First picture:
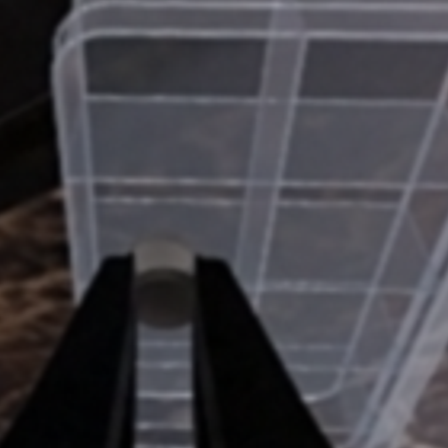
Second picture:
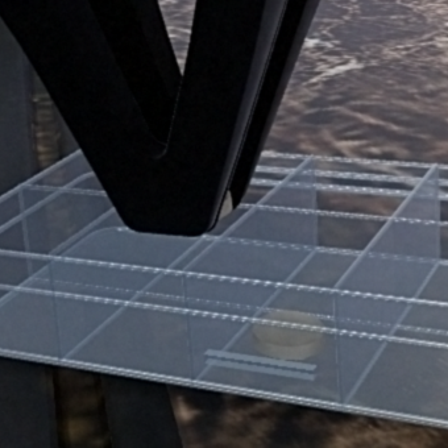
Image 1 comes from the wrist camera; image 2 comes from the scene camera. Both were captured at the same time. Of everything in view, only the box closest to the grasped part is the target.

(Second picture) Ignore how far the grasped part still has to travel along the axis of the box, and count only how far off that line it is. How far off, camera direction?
4.2 mm too close to the camera.
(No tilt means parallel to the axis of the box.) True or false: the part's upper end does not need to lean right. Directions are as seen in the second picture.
false
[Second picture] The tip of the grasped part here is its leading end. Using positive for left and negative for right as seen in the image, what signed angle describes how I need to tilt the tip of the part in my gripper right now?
4°
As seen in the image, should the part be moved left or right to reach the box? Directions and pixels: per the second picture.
Left
